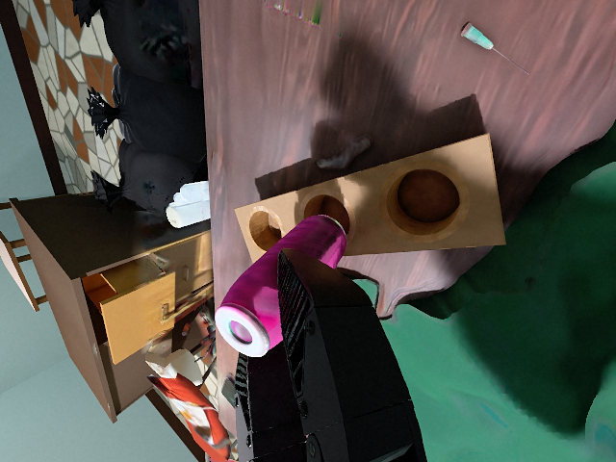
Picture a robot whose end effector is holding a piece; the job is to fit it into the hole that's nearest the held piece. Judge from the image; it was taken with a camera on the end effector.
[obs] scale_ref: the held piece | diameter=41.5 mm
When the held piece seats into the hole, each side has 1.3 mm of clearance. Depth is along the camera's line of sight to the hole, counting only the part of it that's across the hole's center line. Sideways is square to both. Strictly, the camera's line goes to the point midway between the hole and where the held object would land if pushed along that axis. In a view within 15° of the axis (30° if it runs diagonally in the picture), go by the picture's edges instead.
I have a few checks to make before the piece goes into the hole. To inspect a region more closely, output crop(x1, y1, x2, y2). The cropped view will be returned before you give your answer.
crop(170, 110, 450, 390)
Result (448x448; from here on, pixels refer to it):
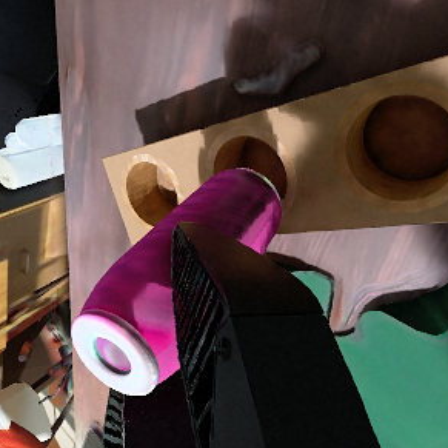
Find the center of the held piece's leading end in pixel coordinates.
(246, 201)
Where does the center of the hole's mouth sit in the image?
(248, 177)
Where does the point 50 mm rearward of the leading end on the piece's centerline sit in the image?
(199, 255)
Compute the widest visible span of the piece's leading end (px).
74 px
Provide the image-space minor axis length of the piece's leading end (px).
60 px
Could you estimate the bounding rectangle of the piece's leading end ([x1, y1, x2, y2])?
[213, 167, 281, 233]
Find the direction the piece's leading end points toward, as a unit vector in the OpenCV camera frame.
[0.43, -0.42, 0.80]
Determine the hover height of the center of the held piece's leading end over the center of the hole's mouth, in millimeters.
11.9 mm
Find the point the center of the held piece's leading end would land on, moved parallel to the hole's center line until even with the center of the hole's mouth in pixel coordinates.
(257, 194)
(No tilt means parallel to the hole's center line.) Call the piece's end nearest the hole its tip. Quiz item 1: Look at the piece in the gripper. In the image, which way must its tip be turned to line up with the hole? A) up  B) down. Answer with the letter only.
B
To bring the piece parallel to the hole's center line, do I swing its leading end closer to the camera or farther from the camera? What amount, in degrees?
Closer, 2°
